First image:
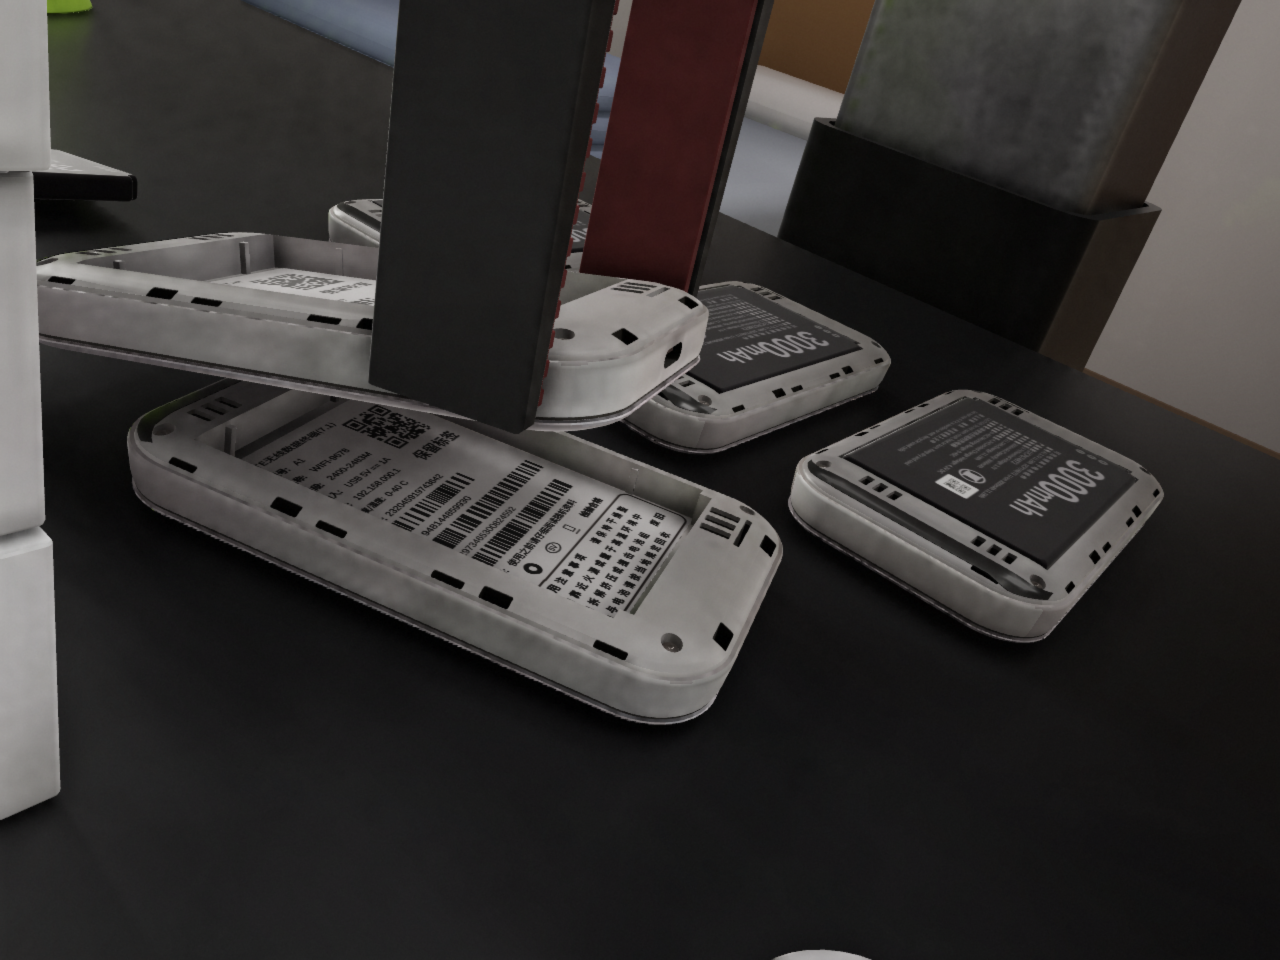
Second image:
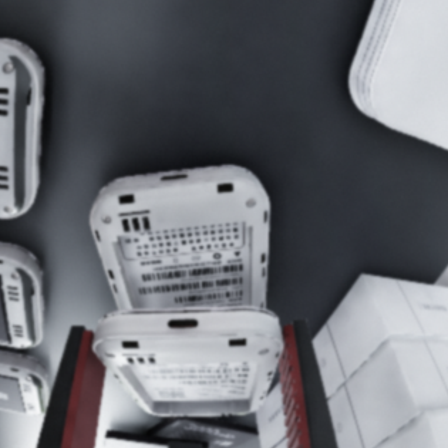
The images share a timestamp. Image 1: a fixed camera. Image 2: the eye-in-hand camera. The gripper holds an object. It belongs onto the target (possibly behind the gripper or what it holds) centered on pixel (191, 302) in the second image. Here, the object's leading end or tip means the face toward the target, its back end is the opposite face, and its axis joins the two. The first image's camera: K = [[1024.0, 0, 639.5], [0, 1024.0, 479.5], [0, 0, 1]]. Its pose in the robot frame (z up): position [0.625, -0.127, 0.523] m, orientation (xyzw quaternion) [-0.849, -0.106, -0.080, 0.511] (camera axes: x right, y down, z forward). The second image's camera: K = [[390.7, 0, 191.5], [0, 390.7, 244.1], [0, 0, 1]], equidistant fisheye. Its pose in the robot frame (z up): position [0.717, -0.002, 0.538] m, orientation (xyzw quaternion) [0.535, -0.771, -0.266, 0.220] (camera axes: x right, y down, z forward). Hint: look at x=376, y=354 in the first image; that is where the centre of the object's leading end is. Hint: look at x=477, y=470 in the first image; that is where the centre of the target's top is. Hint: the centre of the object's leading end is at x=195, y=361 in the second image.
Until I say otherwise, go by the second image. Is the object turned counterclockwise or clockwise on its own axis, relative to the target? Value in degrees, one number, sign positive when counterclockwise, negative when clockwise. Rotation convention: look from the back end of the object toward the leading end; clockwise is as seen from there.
-0.7
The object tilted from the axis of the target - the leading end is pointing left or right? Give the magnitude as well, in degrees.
Right, 3.9 deg
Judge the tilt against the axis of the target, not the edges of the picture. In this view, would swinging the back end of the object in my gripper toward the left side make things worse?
Yes
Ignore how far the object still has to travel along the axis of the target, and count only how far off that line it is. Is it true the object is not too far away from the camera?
No
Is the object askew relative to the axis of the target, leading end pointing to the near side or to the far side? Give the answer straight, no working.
Near side
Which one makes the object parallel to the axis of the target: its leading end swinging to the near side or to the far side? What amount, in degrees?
Far side, 12.6 deg
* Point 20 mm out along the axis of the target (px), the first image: x=497, y=369
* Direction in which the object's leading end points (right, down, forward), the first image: [-0.07, 0.94, 0.35]
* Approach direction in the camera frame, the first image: [-0.24, 0.85, 0.47]
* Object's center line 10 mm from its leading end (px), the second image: x=195, y=383
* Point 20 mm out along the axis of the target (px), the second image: x=194, y=342
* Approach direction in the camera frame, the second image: [-0.05, -0.65, 0.76]
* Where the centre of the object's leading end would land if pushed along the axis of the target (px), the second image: x=193, y=336
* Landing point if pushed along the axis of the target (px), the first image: x=367, y=422
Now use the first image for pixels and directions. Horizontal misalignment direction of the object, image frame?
left
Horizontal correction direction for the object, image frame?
right
